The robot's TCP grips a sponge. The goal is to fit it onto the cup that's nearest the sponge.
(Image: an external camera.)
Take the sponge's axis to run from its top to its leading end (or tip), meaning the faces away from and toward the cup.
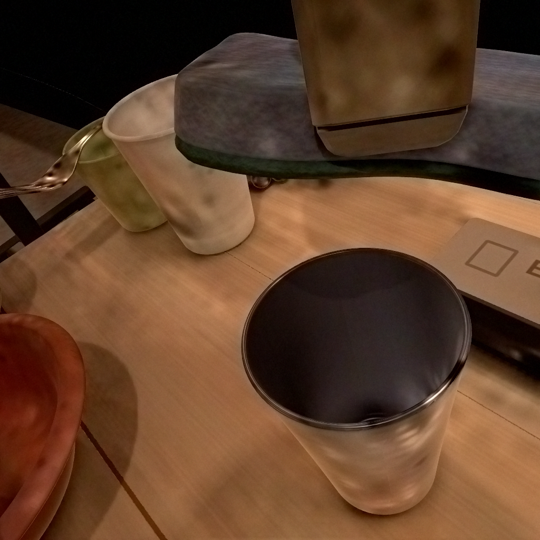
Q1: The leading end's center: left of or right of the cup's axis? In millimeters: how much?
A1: right, 20 mm
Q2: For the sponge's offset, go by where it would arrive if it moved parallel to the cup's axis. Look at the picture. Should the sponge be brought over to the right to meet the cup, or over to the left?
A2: left
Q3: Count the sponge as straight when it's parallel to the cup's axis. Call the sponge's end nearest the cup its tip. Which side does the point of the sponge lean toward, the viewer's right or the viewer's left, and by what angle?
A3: The viewer's left, 16°
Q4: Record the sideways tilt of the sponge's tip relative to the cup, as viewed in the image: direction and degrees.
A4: Left, 16°
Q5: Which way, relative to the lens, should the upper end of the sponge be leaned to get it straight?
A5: Toward the lens
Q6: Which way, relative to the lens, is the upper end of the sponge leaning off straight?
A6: Away from the lens
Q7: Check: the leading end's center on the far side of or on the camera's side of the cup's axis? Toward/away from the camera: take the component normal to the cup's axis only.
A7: far side
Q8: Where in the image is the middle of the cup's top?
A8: [349, 324]
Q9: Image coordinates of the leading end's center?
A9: [385, 138]
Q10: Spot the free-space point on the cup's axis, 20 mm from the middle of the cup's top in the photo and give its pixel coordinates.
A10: [339, 282]
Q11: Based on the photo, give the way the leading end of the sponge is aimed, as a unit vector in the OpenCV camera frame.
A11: [-0.04, 0.82, 0.57]
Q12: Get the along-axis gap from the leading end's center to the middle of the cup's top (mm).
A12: 49 mm
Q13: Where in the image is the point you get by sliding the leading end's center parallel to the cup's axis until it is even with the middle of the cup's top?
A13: [398, 257]
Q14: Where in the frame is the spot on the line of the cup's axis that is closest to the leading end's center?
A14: [322, 207]
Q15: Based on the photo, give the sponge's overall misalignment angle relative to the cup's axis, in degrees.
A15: 19°
